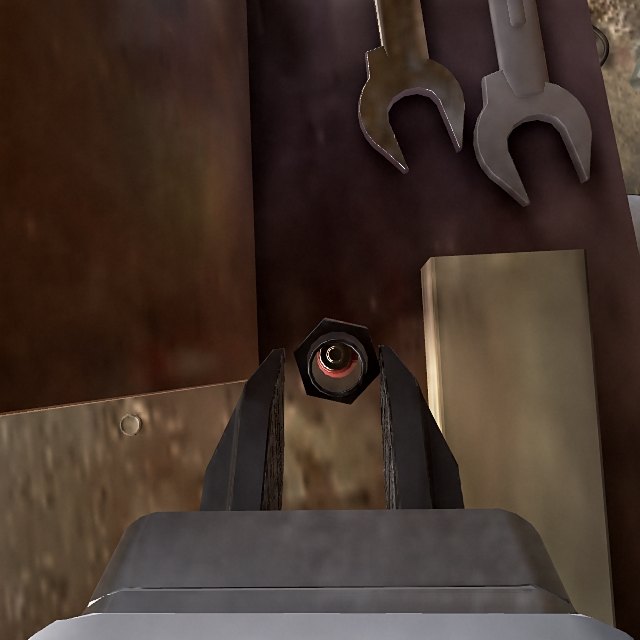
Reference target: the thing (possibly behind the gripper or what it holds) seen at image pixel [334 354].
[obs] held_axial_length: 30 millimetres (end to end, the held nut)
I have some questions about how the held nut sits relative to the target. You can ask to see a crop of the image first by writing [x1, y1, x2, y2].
[270, 310, 390, 430]
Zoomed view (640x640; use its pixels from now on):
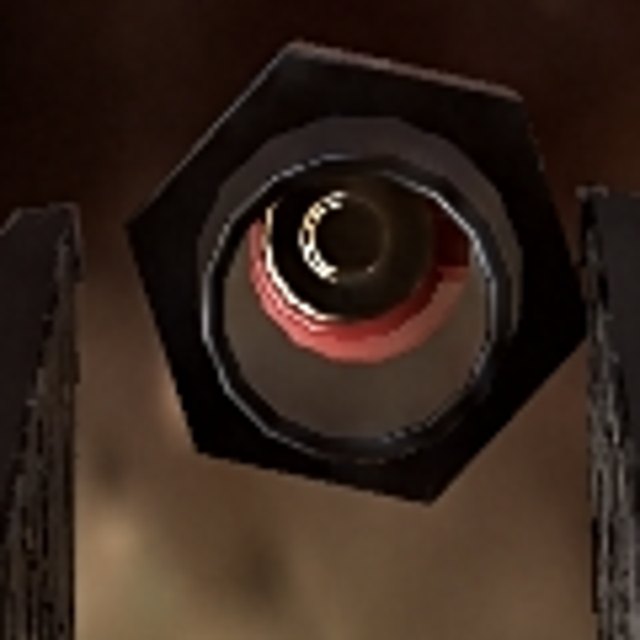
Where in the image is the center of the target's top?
(346, 237)
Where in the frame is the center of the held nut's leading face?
(360, 249)
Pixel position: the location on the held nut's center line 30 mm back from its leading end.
(356, 308)
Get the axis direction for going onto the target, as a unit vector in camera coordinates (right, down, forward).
[0.05, 0.06, 1.00]
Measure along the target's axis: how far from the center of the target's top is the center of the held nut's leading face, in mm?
Can't tell exactly from nearly end-on: probably 2 to 22 mm. A look from the side would settle it.
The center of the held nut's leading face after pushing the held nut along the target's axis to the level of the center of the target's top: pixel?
(364, 248)
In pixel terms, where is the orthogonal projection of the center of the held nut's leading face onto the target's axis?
(339, 237)
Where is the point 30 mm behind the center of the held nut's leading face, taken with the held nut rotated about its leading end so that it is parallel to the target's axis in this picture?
(347, 251)
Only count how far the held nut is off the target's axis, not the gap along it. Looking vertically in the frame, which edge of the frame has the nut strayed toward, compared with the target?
The bottom edge
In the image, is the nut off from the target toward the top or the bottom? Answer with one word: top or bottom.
bottom
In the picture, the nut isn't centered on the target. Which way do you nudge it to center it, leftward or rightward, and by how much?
Leftward, 1.2 mm
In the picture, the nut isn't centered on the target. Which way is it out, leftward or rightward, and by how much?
Rightward, 1.2 mm
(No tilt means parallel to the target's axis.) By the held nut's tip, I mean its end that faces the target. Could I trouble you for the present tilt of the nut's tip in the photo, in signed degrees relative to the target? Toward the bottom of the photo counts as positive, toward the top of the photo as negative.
-5.1°
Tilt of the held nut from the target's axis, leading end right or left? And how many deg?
Left, 0.8°
